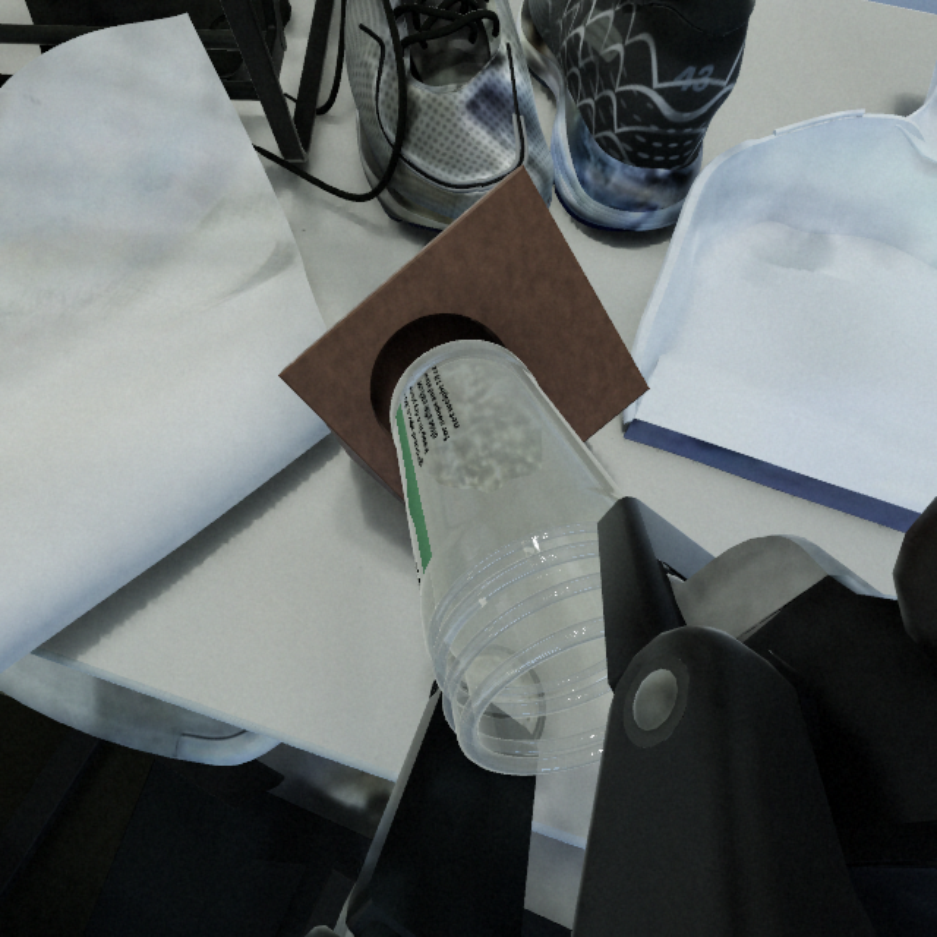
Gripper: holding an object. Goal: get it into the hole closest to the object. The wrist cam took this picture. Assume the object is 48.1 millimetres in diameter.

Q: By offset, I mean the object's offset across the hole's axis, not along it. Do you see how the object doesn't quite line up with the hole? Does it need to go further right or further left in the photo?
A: It needs to go further left.
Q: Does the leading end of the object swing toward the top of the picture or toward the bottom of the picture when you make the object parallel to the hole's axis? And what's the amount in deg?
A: down, 14°
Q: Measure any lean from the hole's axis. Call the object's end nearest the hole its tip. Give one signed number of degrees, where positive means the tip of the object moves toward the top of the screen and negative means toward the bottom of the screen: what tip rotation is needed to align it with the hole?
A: -14
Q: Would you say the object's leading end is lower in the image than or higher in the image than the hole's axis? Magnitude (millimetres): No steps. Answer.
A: lower, 4.9 mm
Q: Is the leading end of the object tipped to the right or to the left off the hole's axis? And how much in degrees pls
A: right, 1°
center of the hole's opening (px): (445,391)
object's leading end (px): (463,409)
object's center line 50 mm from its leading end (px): (505,505)
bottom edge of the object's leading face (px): (460,469)
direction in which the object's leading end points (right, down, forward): [-0.21, -0.57, 0.80]
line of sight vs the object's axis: 30°
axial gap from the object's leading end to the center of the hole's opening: 6.3 mm
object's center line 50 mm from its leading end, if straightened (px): (512,461)
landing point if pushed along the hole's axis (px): (459,405)
